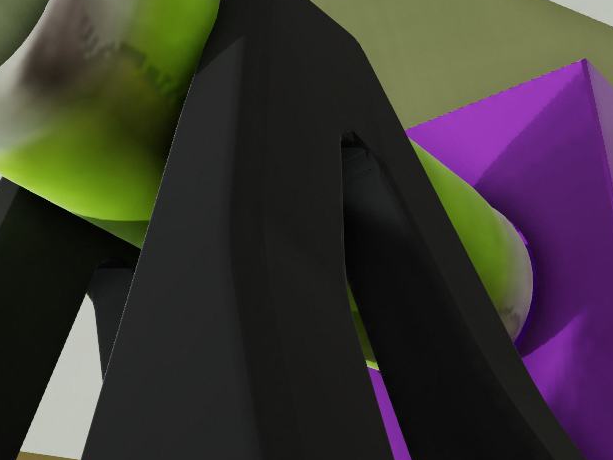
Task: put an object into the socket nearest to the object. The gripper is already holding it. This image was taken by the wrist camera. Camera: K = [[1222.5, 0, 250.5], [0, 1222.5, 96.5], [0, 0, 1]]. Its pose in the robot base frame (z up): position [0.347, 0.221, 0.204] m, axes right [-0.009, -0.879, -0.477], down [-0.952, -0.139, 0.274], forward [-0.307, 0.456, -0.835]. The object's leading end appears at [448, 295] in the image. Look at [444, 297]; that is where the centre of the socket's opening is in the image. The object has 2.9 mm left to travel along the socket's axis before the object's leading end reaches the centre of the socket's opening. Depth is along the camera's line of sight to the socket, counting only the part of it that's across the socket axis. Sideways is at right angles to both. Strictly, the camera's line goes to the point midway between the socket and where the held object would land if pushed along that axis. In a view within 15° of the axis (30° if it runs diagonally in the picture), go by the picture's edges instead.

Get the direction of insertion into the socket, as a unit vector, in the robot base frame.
[-0.62, -0.29, -0.73]
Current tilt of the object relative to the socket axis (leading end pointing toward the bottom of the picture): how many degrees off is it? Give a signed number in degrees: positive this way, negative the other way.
0
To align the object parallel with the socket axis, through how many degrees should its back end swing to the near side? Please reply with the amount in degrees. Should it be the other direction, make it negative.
0
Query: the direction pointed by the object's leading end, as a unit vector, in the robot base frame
[-0.62, -0.29, -0.73]
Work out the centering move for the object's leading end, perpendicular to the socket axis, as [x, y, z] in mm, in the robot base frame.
[-0.1, 2.4, -0.9]
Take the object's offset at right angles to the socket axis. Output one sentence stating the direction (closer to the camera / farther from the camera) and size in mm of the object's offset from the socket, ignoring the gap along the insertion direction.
The object is 3 mm closer to the camera.
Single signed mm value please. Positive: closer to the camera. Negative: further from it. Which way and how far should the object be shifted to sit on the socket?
-3
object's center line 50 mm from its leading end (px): [130, 90]
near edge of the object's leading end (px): [520, 341]
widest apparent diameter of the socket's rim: 203 px
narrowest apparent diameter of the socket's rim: 168 px
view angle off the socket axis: 36°
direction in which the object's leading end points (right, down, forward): [0.61, 0.43, 0.66]
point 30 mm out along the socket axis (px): [281, 194]
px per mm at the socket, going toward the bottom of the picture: 9.2
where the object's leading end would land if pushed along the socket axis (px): [462, 304]
